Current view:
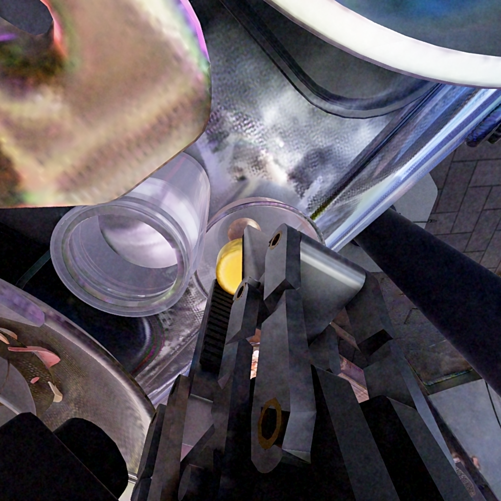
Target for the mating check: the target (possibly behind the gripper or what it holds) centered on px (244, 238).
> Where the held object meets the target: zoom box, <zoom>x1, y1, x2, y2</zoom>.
<zoom>190, 210, 290, 310</zoom>
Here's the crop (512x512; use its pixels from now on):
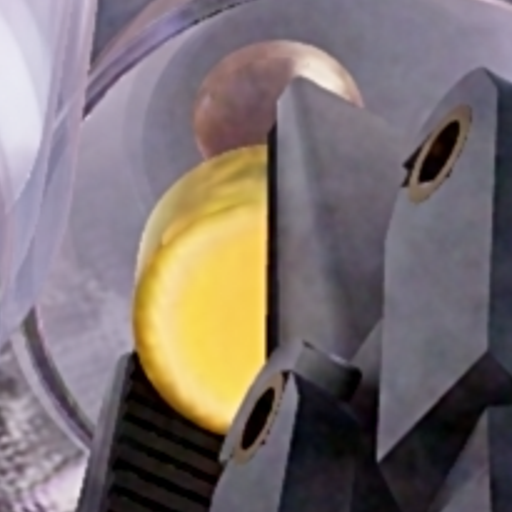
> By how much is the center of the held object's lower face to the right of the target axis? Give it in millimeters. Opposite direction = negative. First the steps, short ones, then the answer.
Leading end at (269, 265), target at (280, 144)
Gap along the axis ≈ 31.7 mm
Pushed straight on, it lands at (260, 146)
Its miss has a component of 20.2 px to the left
Scale that way ≈ 7.08 px/mm
Offset = 20.2 / 7.08 = 2.9 mm
Answer: -2.9
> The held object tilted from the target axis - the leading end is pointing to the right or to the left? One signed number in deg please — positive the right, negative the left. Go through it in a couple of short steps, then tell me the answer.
Leading end at (269, 265)
10 mm back along its center line: (274, 307)
If it were straight, that would be at (273, 312)
The difference has a component of 1.8 px to the right
At about 8.86 px/mm, that's 1.8 / 8.86 = 0.2 mm
Its rear end leans asin(0.2 / 10) = 1° that way, so its leading end points to the left
Answer: -1
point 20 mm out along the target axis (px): (288, 214)
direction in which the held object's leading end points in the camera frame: [-0.08, -0.44, 0.90]
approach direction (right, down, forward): [-0.07, -0.49, 0.87]
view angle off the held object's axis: 29°
